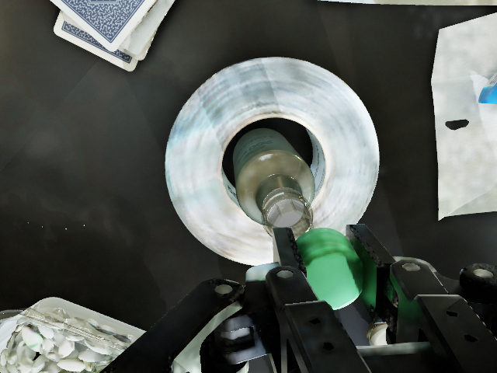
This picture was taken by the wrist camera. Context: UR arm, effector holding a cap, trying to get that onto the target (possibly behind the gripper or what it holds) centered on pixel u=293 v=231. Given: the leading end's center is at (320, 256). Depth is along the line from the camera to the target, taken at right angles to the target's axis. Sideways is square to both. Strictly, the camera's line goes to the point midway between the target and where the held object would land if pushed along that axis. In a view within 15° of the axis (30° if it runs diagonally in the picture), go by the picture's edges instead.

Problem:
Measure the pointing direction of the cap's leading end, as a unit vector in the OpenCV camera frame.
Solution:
[-0.05, -0.33, 0.94]
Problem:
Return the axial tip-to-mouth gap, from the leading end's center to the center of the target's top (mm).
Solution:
26.9 mm
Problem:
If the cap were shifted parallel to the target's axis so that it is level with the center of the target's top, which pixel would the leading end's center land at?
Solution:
(307, 230)
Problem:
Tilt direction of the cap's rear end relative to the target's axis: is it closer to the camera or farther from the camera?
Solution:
Farther
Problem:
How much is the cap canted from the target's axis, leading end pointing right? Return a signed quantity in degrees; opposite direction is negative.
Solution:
2
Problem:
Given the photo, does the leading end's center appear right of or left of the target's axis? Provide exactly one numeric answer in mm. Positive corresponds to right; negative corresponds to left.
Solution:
6.0
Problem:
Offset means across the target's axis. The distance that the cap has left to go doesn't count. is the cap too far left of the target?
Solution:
no
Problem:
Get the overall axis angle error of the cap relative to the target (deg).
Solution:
3°
